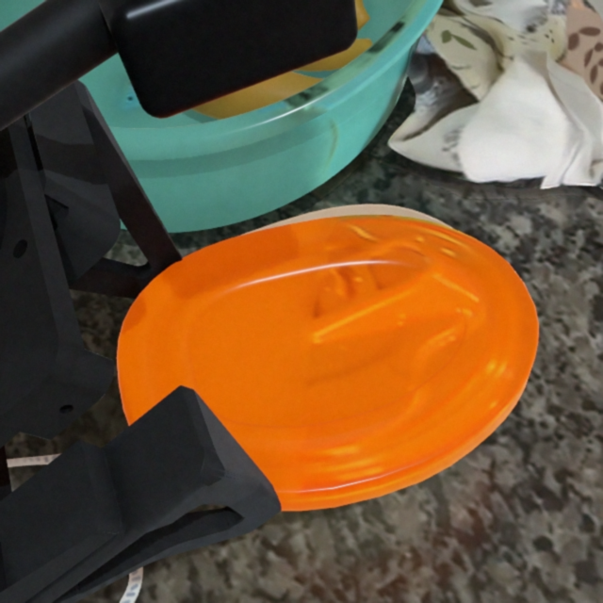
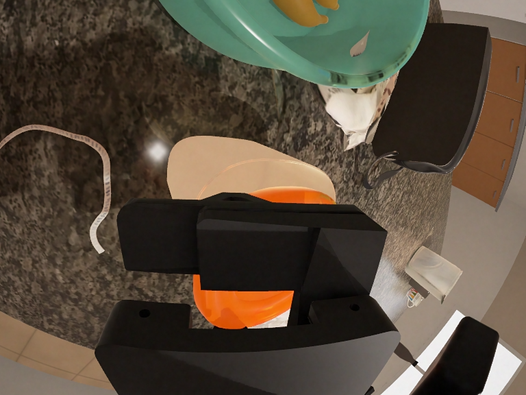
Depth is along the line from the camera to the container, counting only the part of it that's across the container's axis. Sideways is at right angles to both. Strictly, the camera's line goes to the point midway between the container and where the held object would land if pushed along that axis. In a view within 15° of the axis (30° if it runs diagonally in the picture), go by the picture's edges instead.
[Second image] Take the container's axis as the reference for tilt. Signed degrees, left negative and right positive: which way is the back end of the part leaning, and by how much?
+11.6°
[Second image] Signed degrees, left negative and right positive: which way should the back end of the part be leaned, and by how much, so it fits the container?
-11.6°
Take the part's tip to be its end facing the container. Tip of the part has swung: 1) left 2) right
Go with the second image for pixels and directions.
1
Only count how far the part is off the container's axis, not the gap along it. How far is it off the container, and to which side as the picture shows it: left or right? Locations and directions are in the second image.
14.7 mm to the left
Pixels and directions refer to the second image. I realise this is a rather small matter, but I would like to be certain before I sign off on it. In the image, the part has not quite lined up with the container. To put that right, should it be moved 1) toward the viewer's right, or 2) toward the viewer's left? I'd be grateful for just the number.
1
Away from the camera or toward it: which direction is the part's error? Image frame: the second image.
Away from the camera.
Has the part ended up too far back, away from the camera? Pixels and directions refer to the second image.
Yes
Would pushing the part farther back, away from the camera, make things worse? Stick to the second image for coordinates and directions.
Yes
